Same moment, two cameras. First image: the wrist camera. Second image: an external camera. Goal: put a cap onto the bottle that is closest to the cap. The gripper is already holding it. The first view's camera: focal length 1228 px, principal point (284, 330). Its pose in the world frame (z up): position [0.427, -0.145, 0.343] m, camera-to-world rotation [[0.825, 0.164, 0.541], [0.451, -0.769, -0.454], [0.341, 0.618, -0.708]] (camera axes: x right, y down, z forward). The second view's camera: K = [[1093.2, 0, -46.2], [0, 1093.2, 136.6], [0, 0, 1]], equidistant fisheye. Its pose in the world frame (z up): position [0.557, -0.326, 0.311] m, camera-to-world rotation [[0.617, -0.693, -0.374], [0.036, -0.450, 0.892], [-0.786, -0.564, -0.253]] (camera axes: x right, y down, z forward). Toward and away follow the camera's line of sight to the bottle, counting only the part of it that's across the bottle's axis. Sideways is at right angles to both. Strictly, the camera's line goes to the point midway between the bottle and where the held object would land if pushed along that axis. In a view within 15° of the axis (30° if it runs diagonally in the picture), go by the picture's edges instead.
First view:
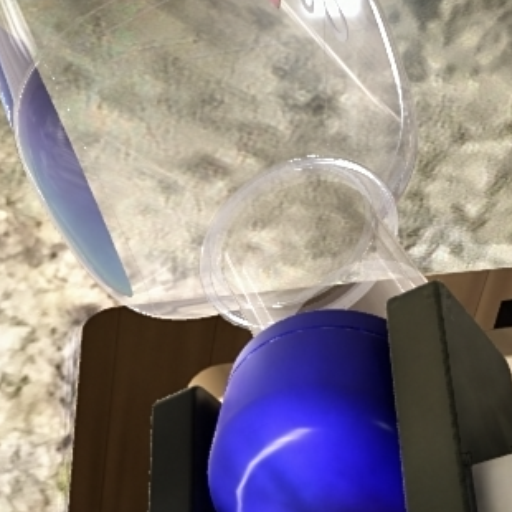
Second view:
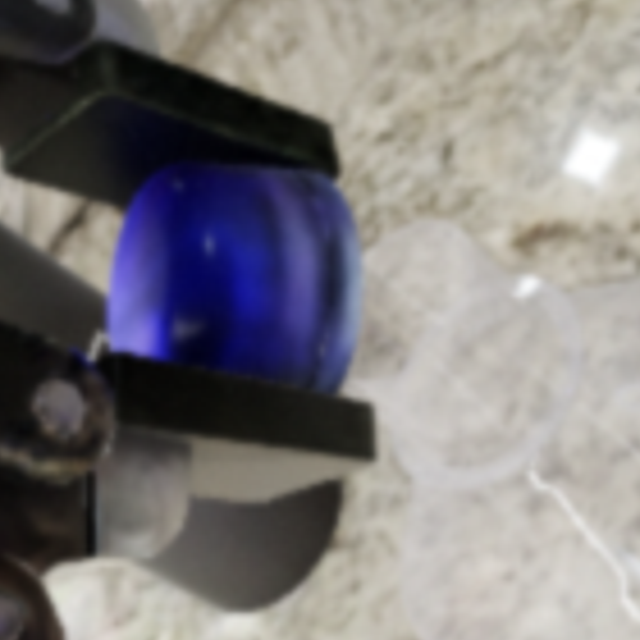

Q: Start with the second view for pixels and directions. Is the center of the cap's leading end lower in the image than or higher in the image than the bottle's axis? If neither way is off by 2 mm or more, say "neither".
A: lower

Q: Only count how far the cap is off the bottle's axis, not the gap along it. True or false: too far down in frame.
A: True

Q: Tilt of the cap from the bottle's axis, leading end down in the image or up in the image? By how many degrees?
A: up, 29°

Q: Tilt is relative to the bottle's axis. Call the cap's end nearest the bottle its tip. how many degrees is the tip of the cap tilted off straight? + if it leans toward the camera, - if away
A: +2°

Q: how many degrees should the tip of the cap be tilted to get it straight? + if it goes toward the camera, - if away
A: -2°
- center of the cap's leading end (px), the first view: (342, 405)
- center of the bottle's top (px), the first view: (354, 333)
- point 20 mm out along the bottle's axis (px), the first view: (413, 429)
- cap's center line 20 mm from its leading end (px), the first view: (324, 506)
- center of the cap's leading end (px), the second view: (300, 301)
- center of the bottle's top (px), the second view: (394, 304)
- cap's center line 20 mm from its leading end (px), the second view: (142, 288)
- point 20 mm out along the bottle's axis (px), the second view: (290, 219)
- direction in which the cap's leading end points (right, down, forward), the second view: [0.98, 0.11, 0.14]
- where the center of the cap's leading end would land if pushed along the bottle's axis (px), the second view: (365, 351)
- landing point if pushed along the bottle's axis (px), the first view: (307, 345)
